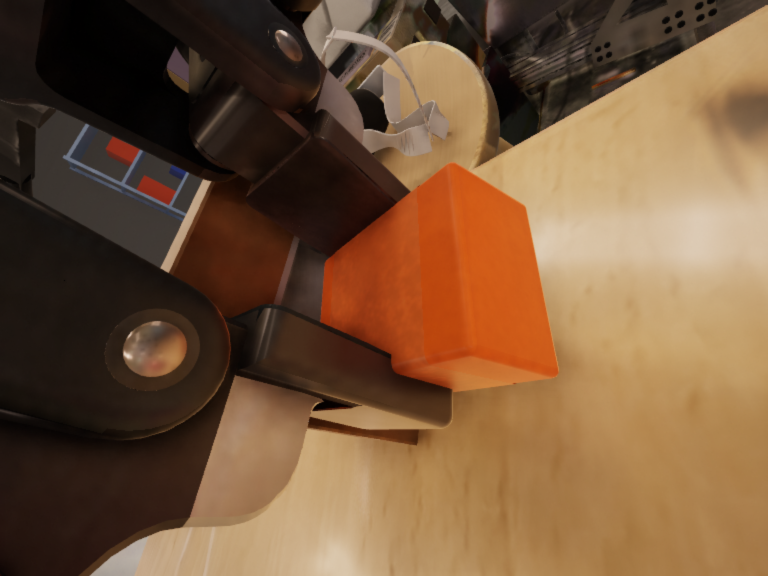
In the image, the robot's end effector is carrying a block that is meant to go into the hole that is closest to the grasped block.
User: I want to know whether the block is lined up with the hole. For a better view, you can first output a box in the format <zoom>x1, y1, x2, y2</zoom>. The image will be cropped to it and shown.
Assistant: <zoom>160, 120, 580, 540</zoom>
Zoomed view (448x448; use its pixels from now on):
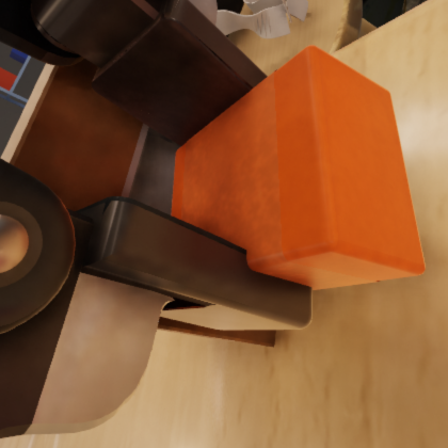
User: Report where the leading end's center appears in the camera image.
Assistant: (210, 222)
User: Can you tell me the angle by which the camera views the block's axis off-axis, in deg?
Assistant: 36°
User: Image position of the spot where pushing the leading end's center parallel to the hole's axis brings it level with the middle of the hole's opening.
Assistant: (190, 226)
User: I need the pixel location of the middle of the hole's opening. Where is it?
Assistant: (183, 182)
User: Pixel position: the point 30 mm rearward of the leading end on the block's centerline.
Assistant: (324, 174)
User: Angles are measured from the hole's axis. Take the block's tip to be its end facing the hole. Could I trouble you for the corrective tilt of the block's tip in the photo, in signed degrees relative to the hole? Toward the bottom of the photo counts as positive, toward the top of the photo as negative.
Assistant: -6°
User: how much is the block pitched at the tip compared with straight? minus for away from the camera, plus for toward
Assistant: -3°
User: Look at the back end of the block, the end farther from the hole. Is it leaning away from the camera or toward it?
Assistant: Toward it
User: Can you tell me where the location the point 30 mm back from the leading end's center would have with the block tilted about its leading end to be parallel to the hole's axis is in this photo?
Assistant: (338, 193)
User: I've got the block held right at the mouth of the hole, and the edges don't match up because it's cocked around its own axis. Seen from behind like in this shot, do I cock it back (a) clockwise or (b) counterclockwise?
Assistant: a
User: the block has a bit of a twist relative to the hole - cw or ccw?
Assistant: ccw
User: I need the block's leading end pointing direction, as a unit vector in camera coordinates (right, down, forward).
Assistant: [-0.60, 0.32, 0.74]
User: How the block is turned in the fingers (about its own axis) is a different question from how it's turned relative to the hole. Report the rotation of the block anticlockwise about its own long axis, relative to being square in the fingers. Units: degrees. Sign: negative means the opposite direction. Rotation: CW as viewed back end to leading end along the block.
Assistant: 8
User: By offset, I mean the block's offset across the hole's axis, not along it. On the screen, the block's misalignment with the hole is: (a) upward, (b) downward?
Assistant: (b) downward
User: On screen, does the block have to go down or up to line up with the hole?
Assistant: Up
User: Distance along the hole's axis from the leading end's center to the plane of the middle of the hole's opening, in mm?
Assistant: 7.1 mm
